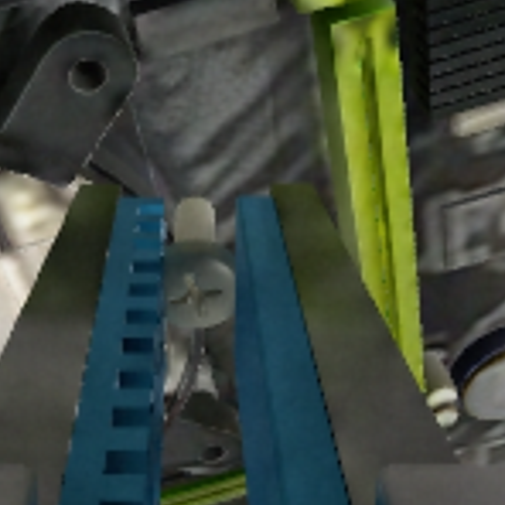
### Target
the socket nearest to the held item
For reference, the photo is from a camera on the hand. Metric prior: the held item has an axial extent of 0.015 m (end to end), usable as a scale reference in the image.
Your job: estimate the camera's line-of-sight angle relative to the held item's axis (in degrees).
29°
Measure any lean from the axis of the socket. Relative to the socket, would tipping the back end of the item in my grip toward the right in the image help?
Yes
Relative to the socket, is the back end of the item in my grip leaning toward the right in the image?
No
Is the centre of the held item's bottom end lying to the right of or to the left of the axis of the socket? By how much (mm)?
right, 7 mm
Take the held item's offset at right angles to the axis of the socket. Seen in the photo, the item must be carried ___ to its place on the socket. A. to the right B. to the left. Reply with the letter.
B
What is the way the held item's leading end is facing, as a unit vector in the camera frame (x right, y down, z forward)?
[0.04, -0.51, 0.86]
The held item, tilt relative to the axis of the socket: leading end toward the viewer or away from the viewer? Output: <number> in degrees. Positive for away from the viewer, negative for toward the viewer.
+13
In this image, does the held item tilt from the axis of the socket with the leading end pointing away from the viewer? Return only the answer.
yes
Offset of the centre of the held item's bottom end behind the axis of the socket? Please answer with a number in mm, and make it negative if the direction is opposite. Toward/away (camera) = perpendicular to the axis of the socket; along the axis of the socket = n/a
+4
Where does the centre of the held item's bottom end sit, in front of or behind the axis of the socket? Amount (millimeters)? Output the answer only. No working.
behind, 4 mm
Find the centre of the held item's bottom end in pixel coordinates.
x=194, y=212
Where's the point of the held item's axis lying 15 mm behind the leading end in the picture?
x=195, y=294
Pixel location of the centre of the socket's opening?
x=88, y=76
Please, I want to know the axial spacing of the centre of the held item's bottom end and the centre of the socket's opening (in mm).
24 mm
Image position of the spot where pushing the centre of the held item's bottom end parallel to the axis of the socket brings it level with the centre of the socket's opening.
x=152, y=86
